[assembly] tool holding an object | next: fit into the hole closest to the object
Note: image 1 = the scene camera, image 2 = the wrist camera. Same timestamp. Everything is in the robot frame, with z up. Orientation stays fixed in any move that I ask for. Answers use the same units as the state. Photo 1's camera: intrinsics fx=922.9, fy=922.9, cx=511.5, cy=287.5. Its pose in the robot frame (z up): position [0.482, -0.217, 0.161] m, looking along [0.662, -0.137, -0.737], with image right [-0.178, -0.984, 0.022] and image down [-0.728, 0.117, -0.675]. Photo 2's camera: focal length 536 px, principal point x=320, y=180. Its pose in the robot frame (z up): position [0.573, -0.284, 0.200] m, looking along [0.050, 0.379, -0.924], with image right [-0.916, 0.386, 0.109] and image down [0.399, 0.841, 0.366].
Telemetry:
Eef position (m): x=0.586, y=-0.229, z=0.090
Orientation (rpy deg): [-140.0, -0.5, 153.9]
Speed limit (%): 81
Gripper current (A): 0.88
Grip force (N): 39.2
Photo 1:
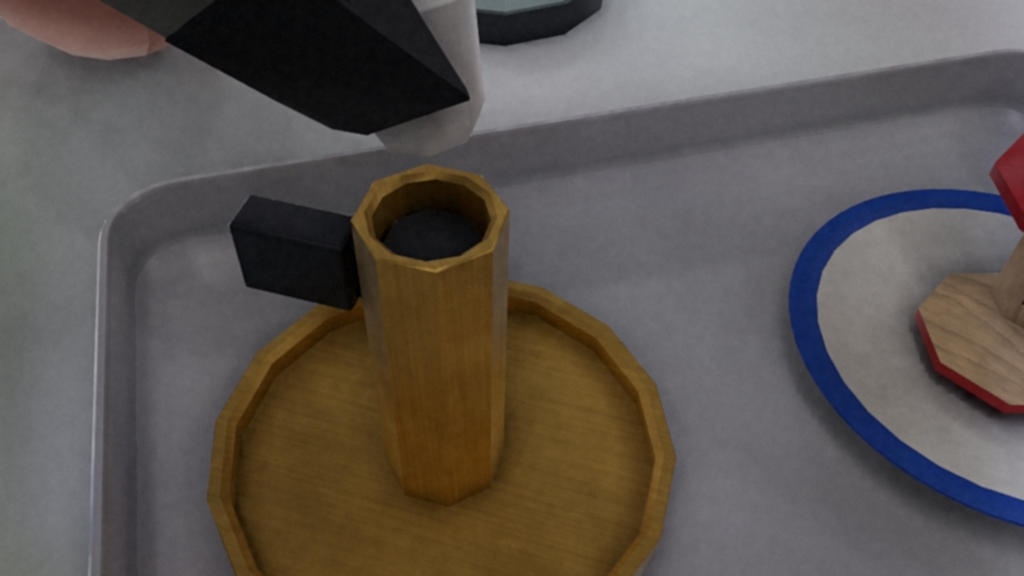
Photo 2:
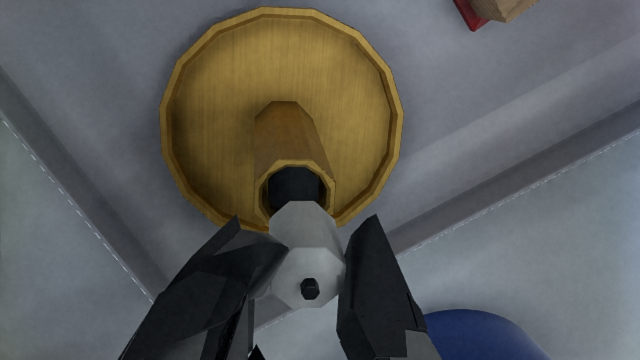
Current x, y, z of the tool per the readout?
x=0.586, y=-0.229, z=0.090

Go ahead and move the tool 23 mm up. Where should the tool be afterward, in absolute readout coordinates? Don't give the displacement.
x=0.586, y=-0.229, z=0.113

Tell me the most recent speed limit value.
81%

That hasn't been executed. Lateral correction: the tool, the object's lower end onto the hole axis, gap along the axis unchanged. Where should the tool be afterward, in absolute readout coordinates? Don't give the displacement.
x=0.586, y=-0.229, z=0.090
